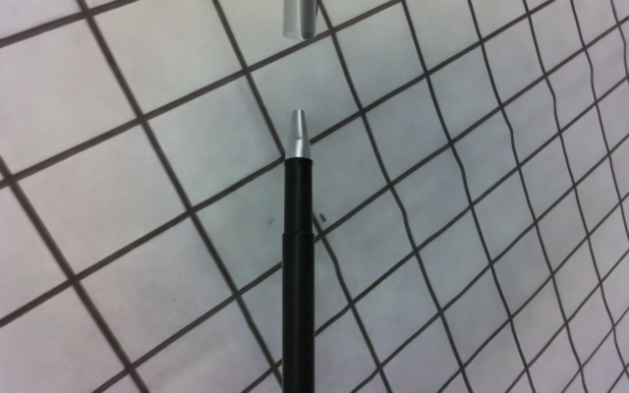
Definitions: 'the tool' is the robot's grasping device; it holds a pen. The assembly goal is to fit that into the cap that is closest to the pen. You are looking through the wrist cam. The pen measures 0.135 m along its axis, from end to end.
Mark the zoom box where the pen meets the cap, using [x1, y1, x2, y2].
[170, 0, 400, 230]
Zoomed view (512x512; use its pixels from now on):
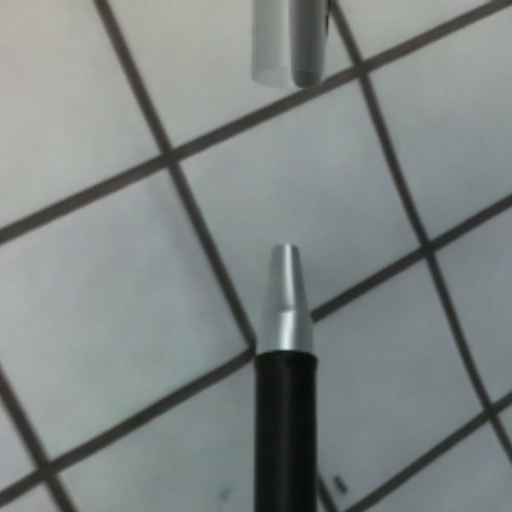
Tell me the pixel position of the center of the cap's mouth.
[288, 78]
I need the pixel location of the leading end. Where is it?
[285, 247]
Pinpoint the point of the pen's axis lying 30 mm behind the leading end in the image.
[285, 469]
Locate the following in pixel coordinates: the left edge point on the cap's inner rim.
[253, 77]
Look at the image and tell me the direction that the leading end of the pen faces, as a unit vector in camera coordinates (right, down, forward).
[-0.01, -0.98, 0.19]
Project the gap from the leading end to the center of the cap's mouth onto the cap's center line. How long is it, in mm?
21.9 mm
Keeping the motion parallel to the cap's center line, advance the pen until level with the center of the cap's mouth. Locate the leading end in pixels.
[287, 81]
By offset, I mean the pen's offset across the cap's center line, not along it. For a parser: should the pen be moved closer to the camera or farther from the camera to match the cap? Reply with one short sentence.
It should be moved closer to the camera.
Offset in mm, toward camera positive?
-1.6 mm
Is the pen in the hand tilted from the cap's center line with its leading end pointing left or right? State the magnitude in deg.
left, 1 degree
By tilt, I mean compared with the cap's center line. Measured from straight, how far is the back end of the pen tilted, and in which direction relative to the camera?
12°, toward the camera
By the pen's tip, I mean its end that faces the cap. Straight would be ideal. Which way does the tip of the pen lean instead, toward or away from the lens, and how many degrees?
Away from the lens, 12°
